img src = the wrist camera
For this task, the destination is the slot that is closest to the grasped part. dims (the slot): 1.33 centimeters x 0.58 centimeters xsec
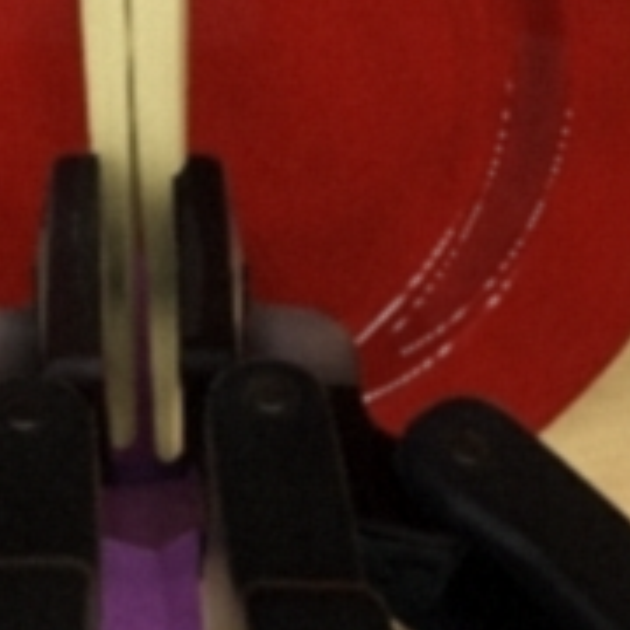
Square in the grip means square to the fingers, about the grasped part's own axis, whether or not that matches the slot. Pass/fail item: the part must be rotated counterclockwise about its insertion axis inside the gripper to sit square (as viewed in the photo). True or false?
True
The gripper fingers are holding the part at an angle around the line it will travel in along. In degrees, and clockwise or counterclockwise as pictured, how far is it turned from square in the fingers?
23 degrees, clockwise
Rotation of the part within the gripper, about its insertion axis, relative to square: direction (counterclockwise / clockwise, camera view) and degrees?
clockwise, 23°
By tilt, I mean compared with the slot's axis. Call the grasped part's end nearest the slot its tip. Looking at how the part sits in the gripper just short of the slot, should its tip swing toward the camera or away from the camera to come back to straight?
Its tip should swing 2° toward the camera.
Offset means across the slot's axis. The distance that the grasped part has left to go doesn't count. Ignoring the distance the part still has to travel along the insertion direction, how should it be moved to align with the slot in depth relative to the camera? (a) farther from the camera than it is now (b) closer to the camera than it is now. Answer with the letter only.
b
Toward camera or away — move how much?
2.0 mm toward the camera.
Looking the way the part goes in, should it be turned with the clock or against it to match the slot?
Against it
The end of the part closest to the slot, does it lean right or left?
It leans left.
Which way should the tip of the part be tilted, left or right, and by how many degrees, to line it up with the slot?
Right, 6 degrees
